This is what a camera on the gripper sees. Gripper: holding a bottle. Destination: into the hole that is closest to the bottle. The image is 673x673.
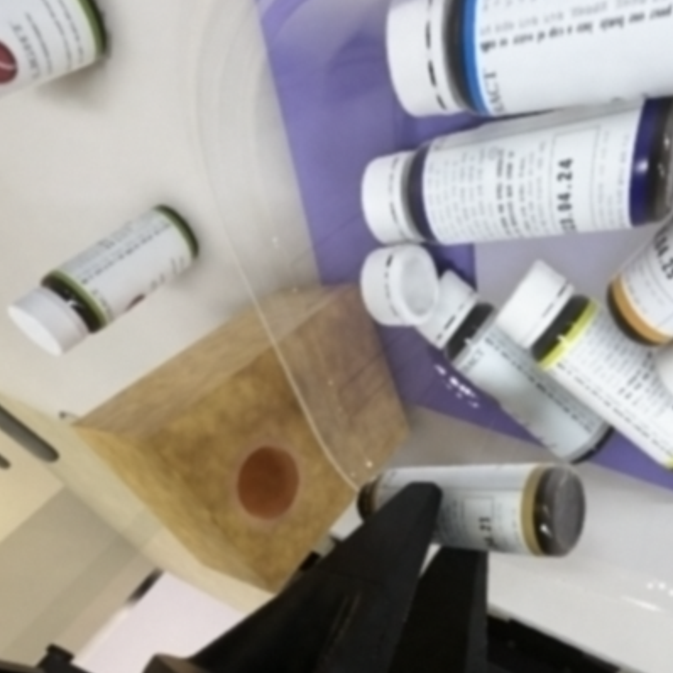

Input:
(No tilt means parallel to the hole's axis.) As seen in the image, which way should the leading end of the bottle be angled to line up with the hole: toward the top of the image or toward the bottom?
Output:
top
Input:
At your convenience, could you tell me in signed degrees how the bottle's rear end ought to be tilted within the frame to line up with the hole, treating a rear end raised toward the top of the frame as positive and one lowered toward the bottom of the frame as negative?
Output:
-7°
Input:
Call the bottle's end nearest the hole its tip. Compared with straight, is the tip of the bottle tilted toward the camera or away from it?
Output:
The tip is tilted 11° away from the camera.
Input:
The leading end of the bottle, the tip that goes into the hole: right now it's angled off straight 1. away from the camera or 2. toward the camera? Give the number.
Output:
1
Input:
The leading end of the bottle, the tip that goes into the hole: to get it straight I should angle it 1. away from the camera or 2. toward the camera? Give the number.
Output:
2
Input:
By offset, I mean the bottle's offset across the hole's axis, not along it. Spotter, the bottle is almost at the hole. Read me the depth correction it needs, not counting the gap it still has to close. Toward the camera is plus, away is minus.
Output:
+15 mm
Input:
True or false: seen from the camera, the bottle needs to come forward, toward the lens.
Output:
True
